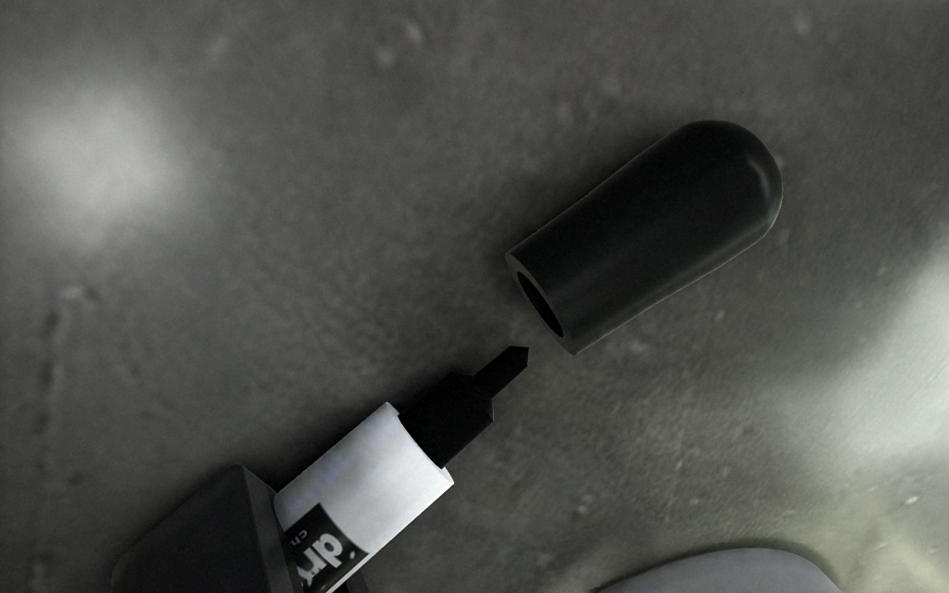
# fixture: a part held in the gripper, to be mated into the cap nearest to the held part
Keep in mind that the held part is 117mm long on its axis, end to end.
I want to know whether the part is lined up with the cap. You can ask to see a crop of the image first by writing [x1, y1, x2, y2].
[310, 230, 620, 540]
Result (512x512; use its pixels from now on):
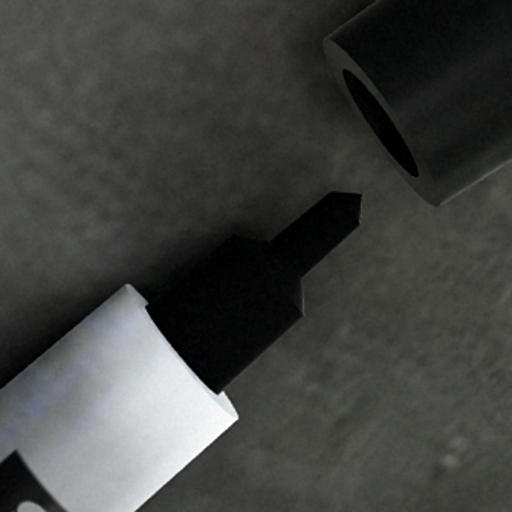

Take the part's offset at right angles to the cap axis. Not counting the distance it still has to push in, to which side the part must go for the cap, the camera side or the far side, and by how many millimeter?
To the camera side, 10 mm.

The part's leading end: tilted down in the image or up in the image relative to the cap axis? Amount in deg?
6 deg up

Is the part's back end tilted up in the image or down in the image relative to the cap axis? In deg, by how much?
6 deg down

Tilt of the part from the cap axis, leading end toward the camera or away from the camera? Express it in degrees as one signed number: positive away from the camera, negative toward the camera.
2
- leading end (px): (362, 193)
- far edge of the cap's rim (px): (372, 129)
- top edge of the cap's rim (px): (342, 68)
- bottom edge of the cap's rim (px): (417, 177)
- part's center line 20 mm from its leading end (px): (190, 342)
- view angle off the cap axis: 81 deg
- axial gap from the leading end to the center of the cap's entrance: 0.003 m
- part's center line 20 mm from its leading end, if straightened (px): (175, 321)
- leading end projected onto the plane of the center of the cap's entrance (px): (393, 172)
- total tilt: 7 deg
